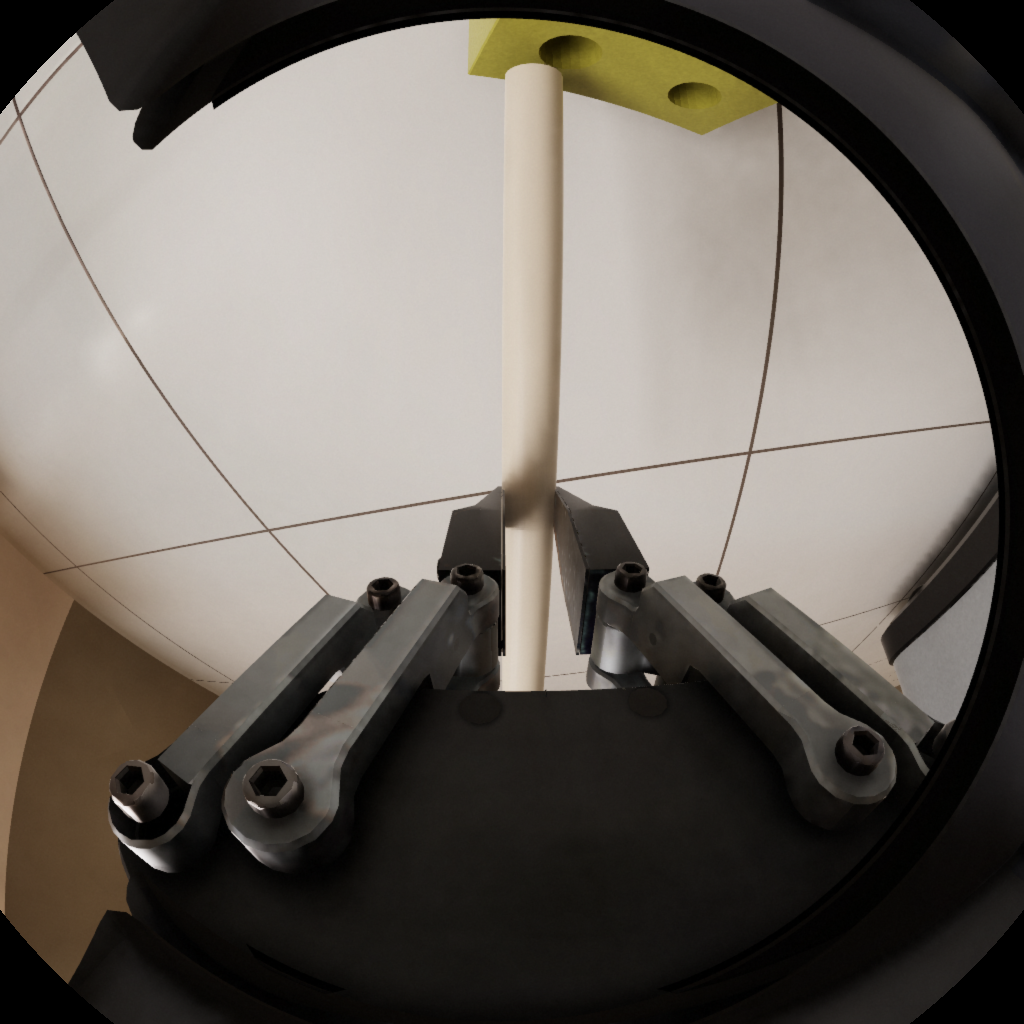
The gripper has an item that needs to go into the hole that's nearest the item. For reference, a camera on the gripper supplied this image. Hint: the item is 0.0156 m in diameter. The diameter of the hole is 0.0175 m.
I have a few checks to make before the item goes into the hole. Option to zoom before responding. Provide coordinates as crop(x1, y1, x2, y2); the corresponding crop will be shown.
crop(380, 20, 640, 280)
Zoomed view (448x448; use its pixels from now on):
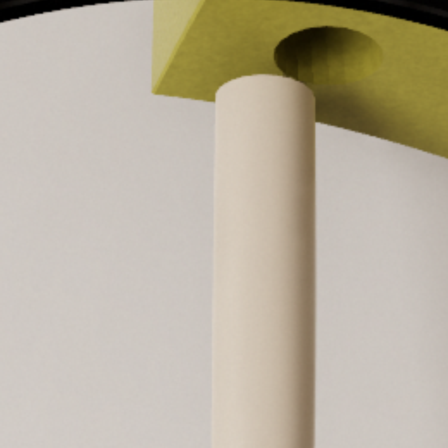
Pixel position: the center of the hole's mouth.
(328, 56)
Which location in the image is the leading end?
(264, 98)
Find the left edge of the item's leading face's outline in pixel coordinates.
(215, 99)
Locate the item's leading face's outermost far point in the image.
(267, 119)
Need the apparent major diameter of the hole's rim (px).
110 px
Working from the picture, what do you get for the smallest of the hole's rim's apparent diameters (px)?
58 px
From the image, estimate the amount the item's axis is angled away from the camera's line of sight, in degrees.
58°
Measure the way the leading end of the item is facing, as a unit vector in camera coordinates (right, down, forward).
[0.01, -0.92, -0.40]
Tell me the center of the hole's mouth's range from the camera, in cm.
14.8 cm
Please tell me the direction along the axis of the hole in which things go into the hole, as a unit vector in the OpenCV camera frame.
[-0.01, -0.94, -0.33]
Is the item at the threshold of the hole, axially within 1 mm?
No
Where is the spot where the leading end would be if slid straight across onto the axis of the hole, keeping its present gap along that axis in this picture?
(331, 92)
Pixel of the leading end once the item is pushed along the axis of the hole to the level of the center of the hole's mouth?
(263, 62)
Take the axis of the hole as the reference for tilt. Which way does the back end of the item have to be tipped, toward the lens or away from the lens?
Toward the lens
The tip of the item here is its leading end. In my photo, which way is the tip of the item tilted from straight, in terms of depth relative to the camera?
Toward the camera
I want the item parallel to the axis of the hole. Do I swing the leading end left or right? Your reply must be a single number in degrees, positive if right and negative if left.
-2
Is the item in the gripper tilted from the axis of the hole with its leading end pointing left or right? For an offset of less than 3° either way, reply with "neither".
neither
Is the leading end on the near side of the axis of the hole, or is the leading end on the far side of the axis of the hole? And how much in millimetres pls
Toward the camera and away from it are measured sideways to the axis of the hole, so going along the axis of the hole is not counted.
Far side, 1.4 mm
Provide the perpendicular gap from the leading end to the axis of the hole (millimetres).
10.6 mm
